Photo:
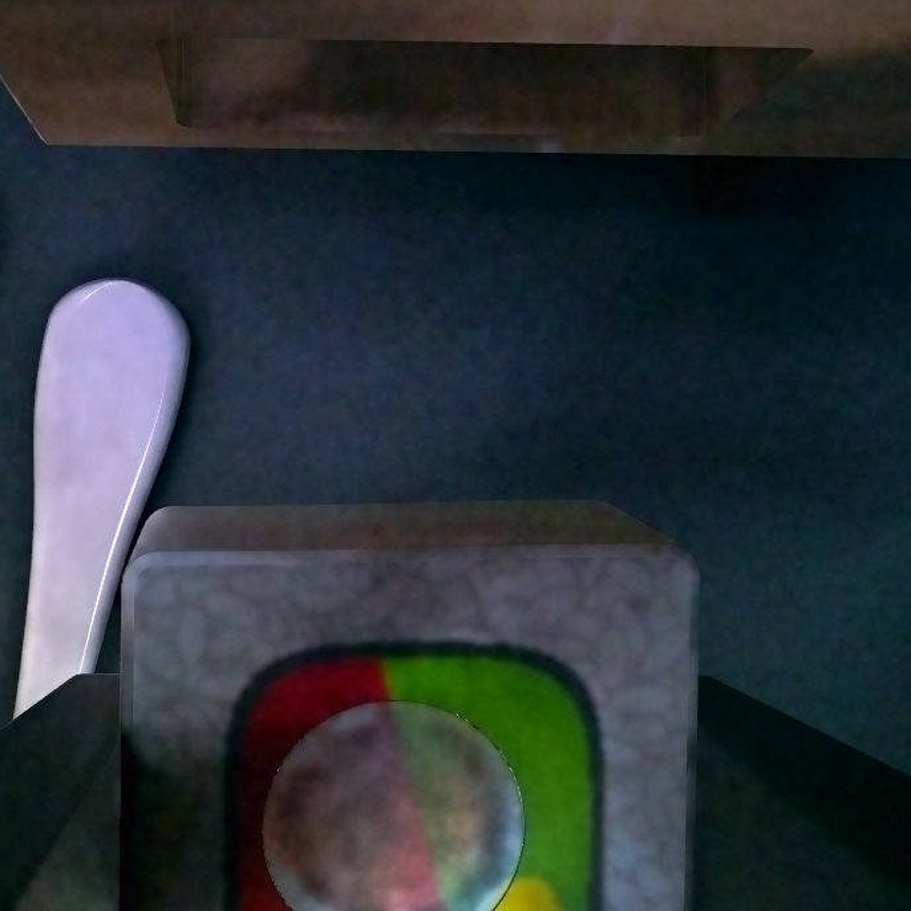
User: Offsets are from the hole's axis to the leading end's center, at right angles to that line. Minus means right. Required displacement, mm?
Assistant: -4.2 mm

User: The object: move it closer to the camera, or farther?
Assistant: Closer

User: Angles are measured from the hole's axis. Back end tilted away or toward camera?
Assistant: away
